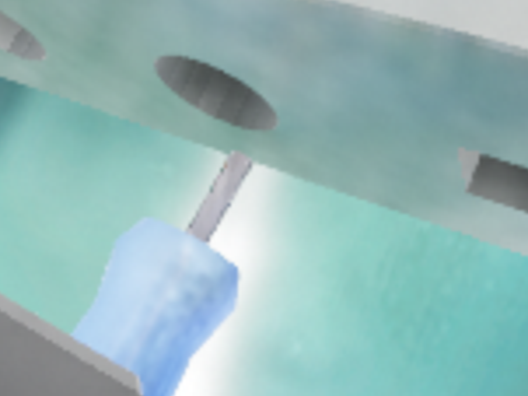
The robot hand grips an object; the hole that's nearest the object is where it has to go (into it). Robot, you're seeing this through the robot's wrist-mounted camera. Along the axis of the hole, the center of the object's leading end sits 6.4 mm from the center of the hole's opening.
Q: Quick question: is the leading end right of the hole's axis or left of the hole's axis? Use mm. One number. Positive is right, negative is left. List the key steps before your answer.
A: Leading end at [242, 157], hole at [215, 94]
Gap along the axis ≈ 6.4 mm
Pushed straight in, it lands at [260, 122]
Its miss has a component of 52.6 px right
Scale that way ≈ 6.43 px/mm
Offset = 52.6 / 6.43 = 8.2 mm
=> 8.2

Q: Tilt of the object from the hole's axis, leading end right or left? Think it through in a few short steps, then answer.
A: Leading end at [242, 157]
30 mm back along its center line: [145, 327]
If it were straight, that would be at [152, 331]
The difference has a component of 8.6 px left
At about 6.75 px/mm, that's 8.6 / 6.75 = 1.3 mm
Its rear end leans asin(1.3 / 30) = 2° that way, so its leading end points right
=> right

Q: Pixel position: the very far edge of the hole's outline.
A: [207, 114]

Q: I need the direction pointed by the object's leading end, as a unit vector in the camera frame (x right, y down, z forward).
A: [0.50, -0.83, 0.25]
